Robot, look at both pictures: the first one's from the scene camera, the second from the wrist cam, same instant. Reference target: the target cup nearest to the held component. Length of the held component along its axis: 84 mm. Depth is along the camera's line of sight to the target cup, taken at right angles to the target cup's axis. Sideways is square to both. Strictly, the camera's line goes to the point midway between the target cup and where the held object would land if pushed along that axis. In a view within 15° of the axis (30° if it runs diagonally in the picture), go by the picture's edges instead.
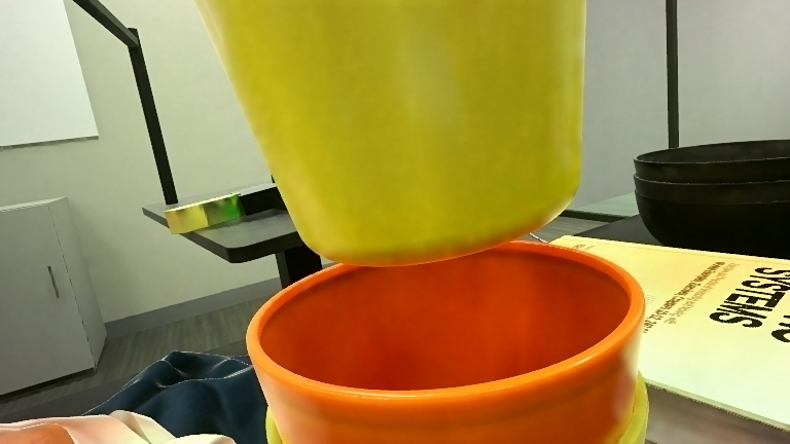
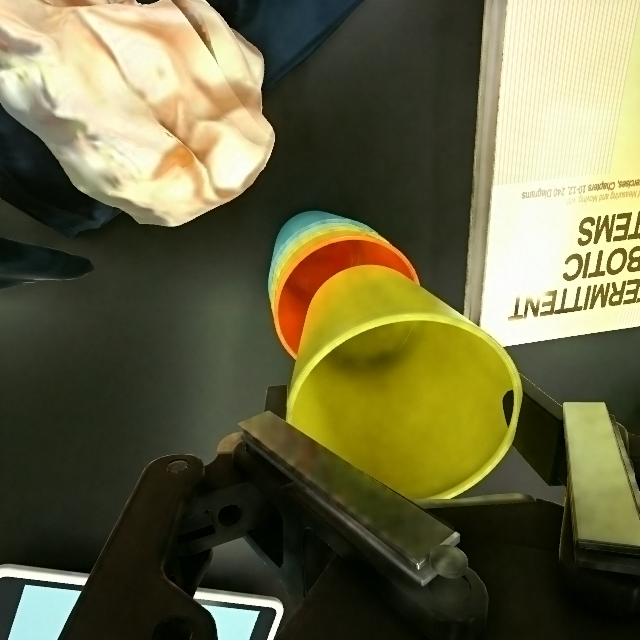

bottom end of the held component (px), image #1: [438, 222]
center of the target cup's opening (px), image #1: [435, 288]
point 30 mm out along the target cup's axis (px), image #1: [416, 146]
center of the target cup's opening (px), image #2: [349, 310]
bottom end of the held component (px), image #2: [364, 317]
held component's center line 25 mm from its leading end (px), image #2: [373, 341]
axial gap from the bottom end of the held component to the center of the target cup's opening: 13 mm
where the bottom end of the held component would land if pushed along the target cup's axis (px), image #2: [357, 307]
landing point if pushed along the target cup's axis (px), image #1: [446, 281]

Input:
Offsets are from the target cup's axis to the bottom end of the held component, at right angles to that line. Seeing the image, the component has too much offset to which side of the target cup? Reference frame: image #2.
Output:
The right

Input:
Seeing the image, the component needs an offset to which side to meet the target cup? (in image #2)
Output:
The left

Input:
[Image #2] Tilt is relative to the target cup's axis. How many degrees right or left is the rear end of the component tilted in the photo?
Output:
5° left.

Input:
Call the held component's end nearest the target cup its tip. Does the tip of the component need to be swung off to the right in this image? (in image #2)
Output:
No.
